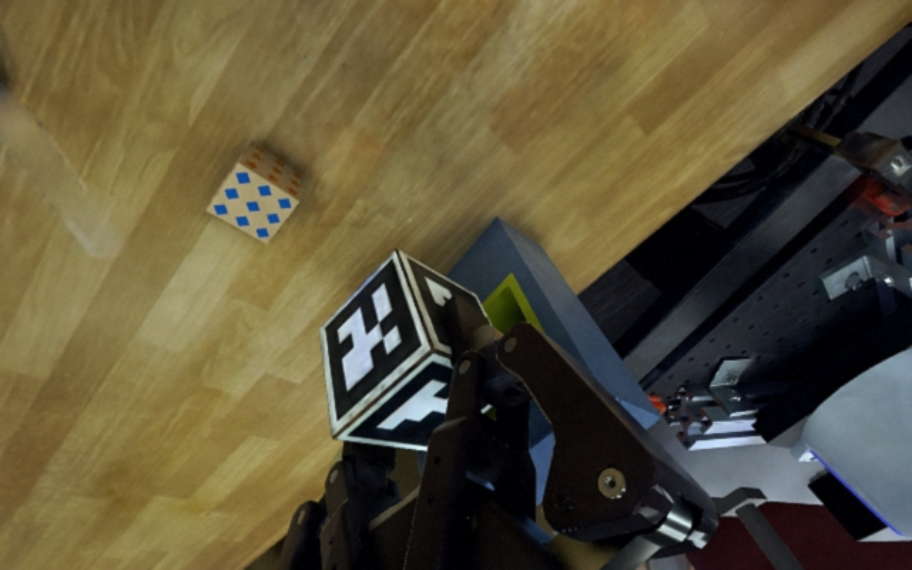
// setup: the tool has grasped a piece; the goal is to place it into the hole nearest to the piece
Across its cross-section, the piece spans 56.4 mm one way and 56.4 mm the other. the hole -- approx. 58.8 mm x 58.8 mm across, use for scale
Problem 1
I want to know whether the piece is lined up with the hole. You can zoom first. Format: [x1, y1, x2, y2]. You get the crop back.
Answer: [230, 200, 600, 570]
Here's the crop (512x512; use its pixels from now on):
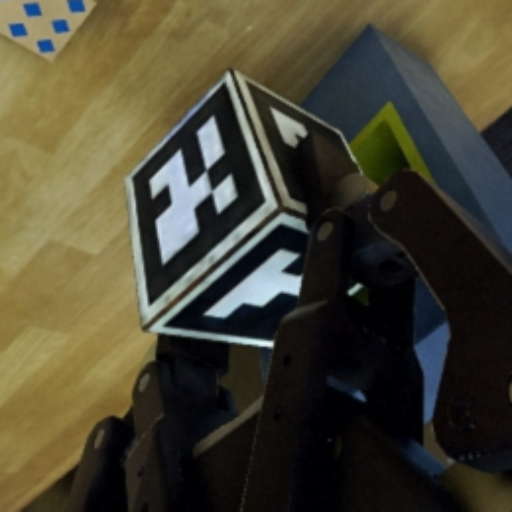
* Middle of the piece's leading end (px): (313, 234)
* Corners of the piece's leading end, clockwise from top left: (243, 219), (341, 130), (406, 255), (282, 350)
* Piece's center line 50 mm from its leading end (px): (205, 196)
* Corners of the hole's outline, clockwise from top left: (385, 117), (445, 234), (324, 340), (294, 213)
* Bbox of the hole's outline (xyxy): [294, 117, 445, 340]
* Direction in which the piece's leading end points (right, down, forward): [0.64, 0.37, 0.67]
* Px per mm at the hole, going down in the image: 2.8
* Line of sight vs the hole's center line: 51 degrees
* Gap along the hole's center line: 12 mm
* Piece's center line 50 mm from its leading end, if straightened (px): (190, 188)
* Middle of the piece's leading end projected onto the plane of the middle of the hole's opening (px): (338, 243)

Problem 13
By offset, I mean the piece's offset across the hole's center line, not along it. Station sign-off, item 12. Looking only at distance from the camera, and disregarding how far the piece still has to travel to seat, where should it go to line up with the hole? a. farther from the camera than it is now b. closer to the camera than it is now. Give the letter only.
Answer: b

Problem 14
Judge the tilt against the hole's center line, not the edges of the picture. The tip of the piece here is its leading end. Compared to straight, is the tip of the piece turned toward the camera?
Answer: No
